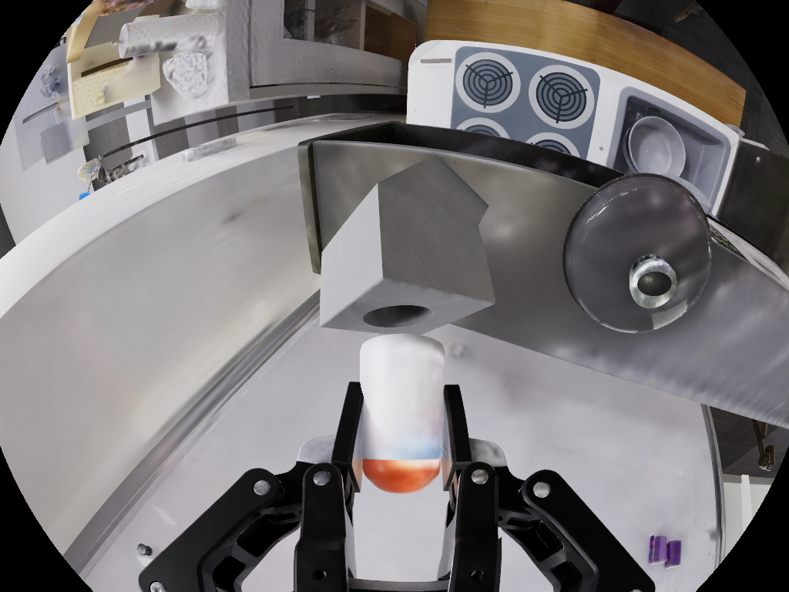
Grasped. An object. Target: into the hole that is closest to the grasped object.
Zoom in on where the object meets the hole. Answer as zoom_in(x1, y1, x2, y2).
zoom_in(210, 210, 540, 540)
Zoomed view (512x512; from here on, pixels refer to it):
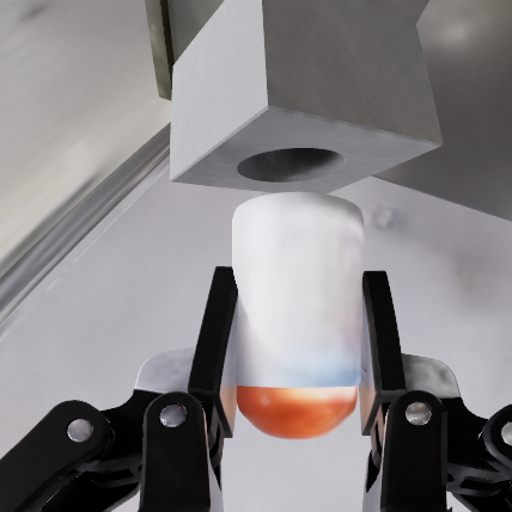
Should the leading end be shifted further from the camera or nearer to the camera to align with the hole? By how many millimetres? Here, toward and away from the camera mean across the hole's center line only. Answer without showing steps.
further, 21.6 mm
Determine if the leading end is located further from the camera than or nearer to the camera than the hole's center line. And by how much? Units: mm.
nearer, 21.6 mm
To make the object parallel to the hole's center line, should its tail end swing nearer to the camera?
no
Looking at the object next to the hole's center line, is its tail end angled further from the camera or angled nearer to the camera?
nearer
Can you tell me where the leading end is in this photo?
(298, 216)
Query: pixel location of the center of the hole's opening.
(291, 167)
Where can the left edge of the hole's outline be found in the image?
(237, 171)
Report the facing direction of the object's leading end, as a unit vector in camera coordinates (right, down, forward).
[0.01, -0.85, 0.53]
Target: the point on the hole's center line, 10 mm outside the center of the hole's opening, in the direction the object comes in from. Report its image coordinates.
(293, 196)
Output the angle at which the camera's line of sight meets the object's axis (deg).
68.7°
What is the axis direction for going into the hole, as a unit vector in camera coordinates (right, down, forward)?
[-0.07, -0.92, 0.37]
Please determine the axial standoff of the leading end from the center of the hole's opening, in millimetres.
21.2 mm
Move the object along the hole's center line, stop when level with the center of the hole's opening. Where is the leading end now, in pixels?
(292, 143)
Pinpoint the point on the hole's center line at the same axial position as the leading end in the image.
(296, 230)
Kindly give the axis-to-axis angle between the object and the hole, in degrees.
11.0°
